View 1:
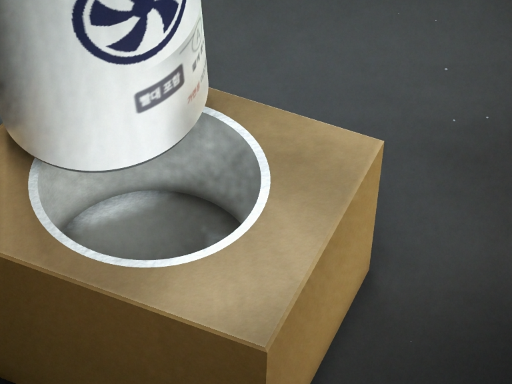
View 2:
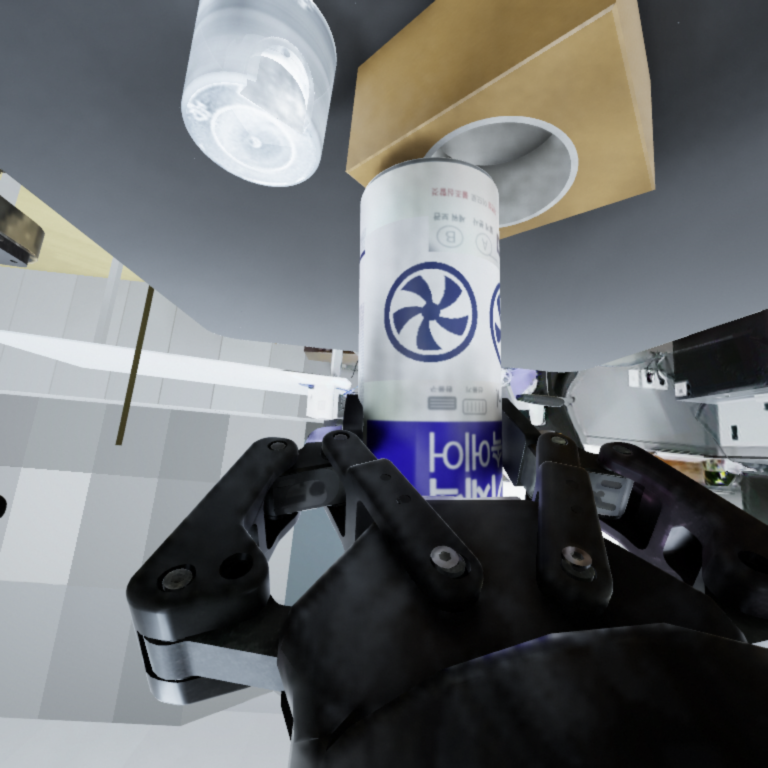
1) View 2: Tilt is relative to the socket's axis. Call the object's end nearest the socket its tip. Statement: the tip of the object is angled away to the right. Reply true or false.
false

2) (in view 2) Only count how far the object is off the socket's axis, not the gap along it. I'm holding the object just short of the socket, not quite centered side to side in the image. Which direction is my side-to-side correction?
Rightward.

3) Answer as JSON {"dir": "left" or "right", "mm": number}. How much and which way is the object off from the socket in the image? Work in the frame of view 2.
{"dir": "left", "mm": 28}

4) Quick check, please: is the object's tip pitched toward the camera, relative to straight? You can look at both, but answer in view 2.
Yes

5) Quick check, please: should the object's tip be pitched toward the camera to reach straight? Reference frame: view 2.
No
